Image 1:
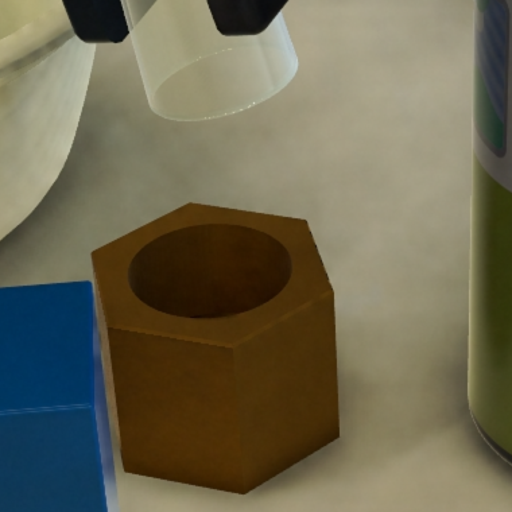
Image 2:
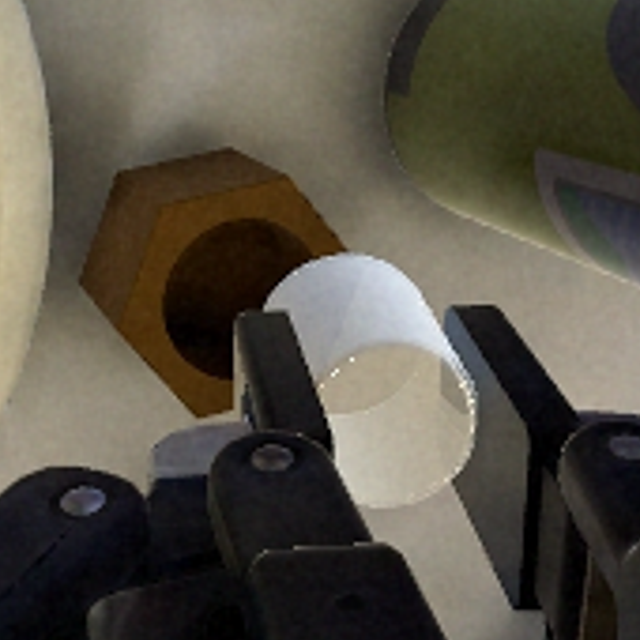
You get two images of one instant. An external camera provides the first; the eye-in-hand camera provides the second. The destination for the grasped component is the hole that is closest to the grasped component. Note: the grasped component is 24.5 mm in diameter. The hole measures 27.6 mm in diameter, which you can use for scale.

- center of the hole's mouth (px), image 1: [210, 269]
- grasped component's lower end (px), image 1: [223, 82]
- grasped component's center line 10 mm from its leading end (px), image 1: [206, 26]
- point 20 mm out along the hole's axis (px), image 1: [201, 168]
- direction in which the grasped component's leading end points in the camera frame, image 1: [0.25, 0.82, 0.51]
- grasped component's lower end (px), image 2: [343, 337]
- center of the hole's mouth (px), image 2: [243, 300]
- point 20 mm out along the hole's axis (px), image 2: [285, 334]
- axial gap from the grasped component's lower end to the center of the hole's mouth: 0.0346 m
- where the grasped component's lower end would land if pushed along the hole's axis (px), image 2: [261, 277]
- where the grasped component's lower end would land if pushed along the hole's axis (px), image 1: [236, 262]
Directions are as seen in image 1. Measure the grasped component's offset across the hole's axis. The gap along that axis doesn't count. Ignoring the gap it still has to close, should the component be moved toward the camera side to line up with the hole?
Yes
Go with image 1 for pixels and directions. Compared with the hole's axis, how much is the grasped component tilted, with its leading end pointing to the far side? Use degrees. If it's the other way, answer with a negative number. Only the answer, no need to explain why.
-5
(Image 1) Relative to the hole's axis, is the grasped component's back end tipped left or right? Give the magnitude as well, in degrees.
12 degrees left
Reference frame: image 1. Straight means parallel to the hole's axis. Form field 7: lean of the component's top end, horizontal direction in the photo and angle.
Left, 12°
